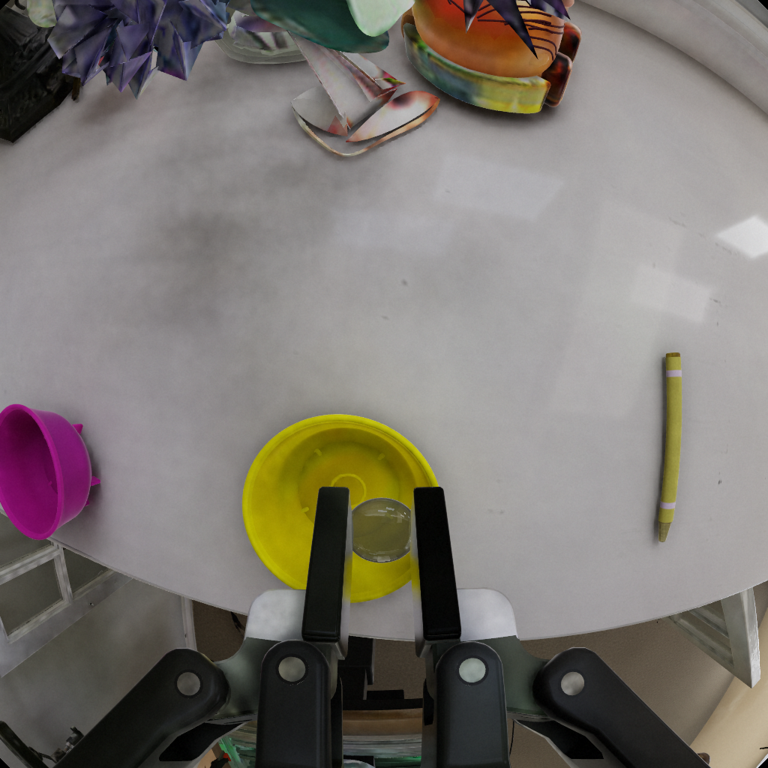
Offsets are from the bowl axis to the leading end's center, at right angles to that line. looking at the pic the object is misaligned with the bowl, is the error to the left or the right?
to the right
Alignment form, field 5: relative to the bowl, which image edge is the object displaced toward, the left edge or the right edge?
Right edge
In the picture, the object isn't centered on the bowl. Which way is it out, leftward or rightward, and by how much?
Rightward, 11.9 mm
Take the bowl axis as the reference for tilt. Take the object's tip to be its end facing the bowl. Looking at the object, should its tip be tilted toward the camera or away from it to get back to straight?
away
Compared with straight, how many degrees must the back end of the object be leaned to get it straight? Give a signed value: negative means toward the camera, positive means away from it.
-10°
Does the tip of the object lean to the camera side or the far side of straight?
It leans to the camera side, by 10°.
